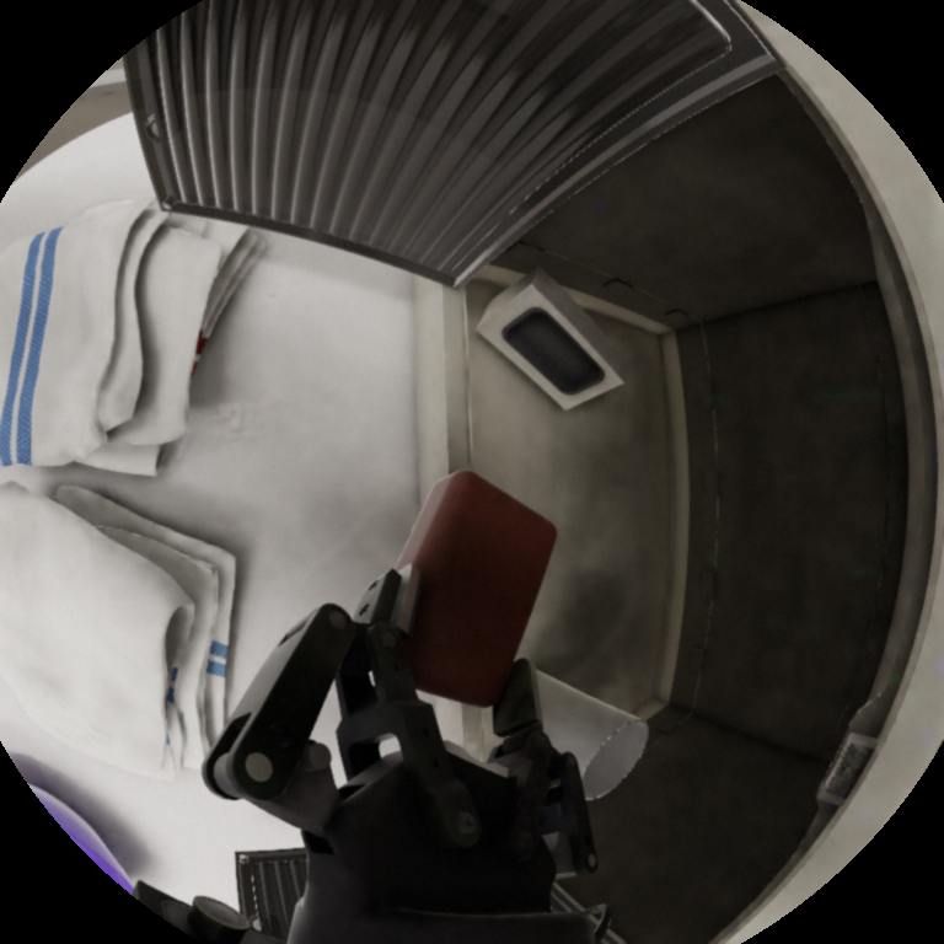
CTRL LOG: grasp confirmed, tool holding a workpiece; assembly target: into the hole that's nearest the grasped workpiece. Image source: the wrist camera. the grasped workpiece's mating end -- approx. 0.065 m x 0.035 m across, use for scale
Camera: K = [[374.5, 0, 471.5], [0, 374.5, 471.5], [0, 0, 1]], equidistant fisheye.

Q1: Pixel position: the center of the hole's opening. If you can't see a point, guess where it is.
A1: (554, 354)

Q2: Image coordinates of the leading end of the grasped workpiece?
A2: (500, 500)

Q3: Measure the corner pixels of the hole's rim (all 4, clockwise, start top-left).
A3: (501, 335), (539, 306), (605, 375), (566, 395)

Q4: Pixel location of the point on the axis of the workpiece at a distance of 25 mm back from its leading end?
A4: (483, 544)

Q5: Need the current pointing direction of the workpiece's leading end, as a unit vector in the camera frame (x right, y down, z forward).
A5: [0.36, -0.84, 0.41]

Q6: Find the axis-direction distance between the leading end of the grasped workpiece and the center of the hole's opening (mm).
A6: 114.2

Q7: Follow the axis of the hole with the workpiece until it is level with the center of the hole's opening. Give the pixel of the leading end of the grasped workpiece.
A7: (546, 358)

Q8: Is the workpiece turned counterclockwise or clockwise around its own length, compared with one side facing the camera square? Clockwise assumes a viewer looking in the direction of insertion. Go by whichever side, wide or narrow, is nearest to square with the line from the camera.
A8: clockwise

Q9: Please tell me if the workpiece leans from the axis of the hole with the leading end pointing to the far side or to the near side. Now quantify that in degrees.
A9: 5 deg to the near side

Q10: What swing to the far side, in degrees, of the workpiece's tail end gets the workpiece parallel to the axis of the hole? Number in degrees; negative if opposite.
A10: -5

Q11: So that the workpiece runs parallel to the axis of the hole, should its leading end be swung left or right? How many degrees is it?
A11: 2 deg left

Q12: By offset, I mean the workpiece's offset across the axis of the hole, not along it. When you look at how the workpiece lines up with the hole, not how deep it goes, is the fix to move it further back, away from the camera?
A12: No

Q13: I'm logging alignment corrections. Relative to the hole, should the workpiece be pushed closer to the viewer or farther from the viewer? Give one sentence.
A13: It should be pushed closer to the viewer.

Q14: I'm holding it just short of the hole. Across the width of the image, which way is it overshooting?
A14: To the left.

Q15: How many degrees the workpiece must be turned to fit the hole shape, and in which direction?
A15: 4° clockwise
